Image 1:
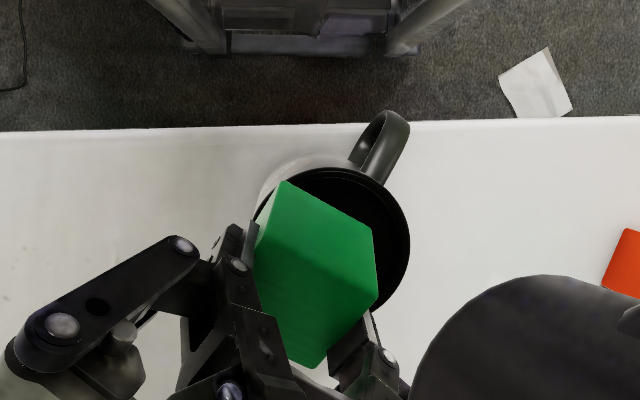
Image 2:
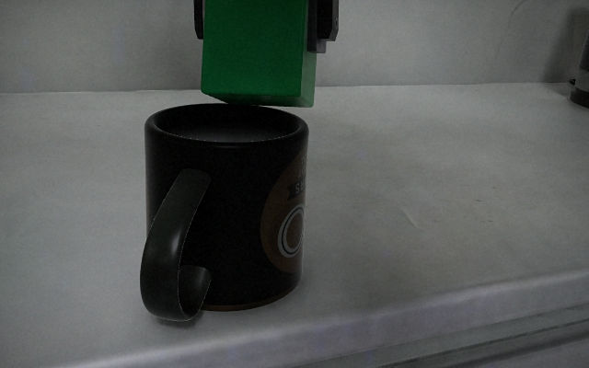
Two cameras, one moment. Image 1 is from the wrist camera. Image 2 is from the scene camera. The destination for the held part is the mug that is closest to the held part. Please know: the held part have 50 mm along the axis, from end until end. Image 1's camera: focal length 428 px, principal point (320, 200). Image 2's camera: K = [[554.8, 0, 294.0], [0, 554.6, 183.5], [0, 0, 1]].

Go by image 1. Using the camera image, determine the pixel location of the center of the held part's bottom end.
(302, 240)
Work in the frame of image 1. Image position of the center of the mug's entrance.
(330, 250)
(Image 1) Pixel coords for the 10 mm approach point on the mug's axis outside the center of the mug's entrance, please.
(332, 256)
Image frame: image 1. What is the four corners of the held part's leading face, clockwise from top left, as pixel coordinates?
(281, 177), (372, 227), (319, 295), (235, 252)
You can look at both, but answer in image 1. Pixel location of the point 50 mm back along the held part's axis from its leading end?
(290, 312)
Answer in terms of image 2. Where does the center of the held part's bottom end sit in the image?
(260, 101)
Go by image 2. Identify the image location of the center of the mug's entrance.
(228, 120)
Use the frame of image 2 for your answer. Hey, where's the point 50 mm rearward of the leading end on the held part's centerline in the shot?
(266, 4)
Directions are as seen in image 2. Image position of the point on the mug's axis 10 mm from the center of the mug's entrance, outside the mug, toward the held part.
(228, 102)
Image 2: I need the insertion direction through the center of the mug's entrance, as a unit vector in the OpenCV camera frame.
[-0.06, 0.93, 0.36]
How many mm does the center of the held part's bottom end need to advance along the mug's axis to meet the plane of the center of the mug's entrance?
12.3 mm
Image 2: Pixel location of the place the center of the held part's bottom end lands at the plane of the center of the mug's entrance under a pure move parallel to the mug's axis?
(259, 123)
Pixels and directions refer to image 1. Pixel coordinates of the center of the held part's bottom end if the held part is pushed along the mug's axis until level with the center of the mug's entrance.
(301, 234)
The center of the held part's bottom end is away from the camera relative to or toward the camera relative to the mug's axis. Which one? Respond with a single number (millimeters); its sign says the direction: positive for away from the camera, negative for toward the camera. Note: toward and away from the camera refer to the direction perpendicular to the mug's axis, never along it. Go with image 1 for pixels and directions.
-12.1
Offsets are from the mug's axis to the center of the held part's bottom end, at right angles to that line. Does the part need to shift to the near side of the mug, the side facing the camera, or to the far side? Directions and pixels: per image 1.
far
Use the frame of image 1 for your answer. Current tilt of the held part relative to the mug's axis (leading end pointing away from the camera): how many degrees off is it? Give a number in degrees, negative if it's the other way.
-16
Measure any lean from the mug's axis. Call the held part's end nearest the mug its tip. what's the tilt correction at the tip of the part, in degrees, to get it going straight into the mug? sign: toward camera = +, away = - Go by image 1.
-16°
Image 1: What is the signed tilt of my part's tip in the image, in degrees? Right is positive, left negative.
10°
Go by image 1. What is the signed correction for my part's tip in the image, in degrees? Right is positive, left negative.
-10°
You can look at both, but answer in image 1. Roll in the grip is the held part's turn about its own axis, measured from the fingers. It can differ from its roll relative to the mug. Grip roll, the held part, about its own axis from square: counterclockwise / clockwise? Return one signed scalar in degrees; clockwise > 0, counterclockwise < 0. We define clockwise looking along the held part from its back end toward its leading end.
-6
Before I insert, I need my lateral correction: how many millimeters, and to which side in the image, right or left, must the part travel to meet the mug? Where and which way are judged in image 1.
12.8 mm, right
